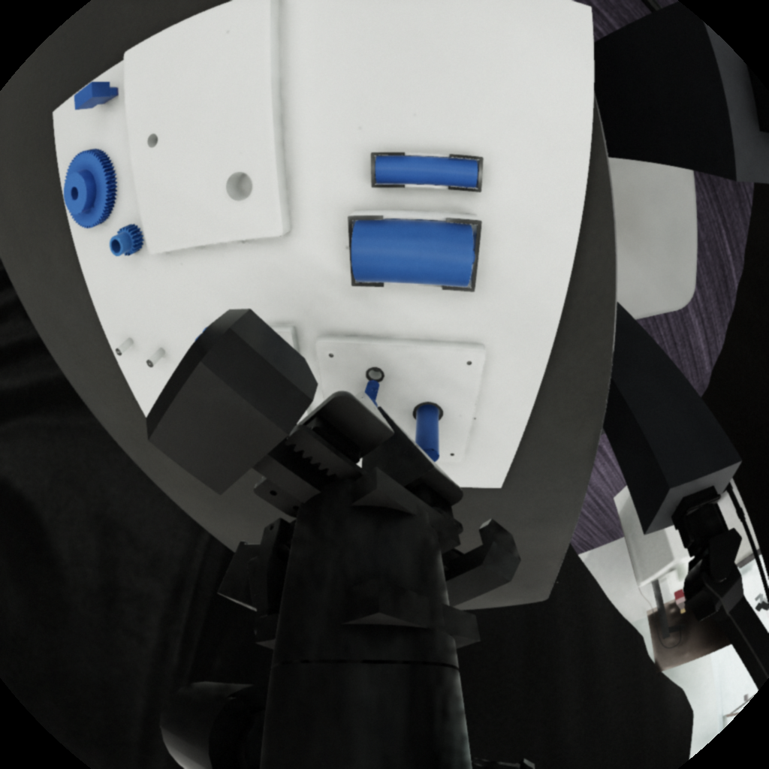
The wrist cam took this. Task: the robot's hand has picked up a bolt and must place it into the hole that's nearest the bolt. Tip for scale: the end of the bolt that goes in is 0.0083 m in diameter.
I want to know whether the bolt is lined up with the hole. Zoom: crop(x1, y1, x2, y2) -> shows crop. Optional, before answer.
crop(320, 330, 420, 430)
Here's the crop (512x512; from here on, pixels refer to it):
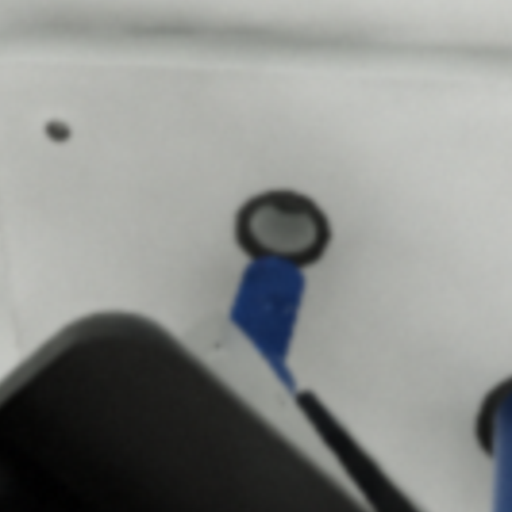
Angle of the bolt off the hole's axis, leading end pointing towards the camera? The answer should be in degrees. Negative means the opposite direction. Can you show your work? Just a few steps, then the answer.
If it were straight, the bolt would be seen about 39° from end-on
It's seen about 40° from end-on
Its rear end leans 40 - 39 = 1° further from the camera, so its leading end points nearer to the camera
Answer: 1
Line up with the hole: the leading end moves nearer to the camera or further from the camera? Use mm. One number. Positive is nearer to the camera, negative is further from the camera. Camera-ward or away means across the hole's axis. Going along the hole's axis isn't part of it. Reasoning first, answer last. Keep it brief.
Leading end at (273, 279), hole at (282, 230)
Gap along the axis ≈ 4.5 mm
Pushed straight in, it lands at (278, 259)
Its miss has a component of 28.7 px further from the camera
Scale that way ≈ 5.93 px/mm
Offset = 28.7 / 5.93 = 4.8 mm
Answer: 4.8
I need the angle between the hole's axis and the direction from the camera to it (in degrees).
38
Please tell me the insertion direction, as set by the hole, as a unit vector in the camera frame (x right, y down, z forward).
[0.12, -0.62, 0.78]
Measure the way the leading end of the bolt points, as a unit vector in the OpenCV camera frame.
[0.15, -0.62, 0.77]
